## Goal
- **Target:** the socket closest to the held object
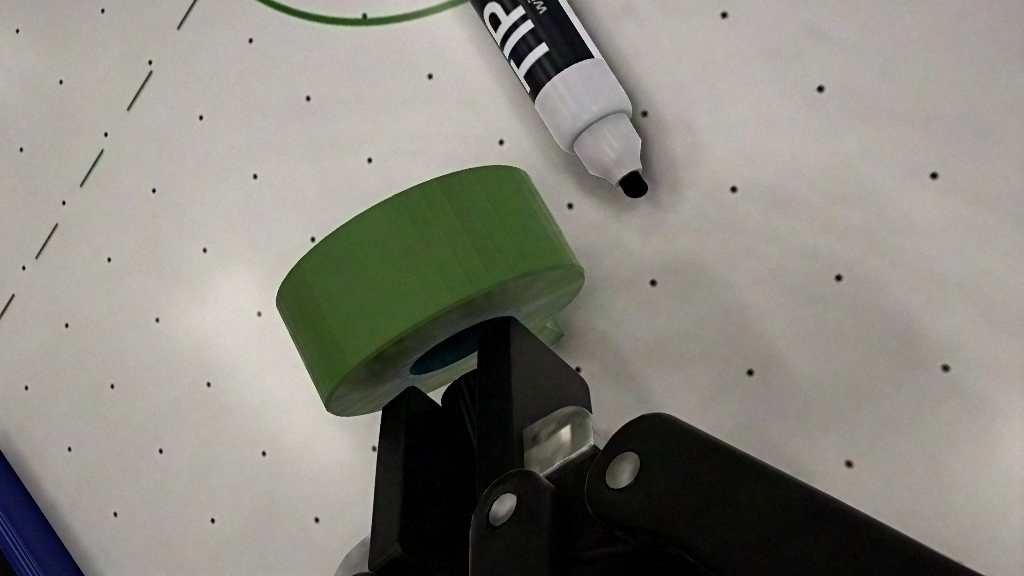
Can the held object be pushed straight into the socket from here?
No. Tilt the held object's rear end 7 degrees to the right and 17 degrees away from the viewer, pivoting on its leading end. Then slide it straight in.
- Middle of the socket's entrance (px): (460, 346)
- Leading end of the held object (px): (483, 387)
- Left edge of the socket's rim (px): (409, 373)
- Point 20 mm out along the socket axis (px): (514, 446)
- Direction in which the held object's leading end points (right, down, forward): [-0.33, -0.78, 0.53]
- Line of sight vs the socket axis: 77 degrees
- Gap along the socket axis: 8.4 mm
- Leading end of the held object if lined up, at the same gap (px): (483, 387)
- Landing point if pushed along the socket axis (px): (461, 345)
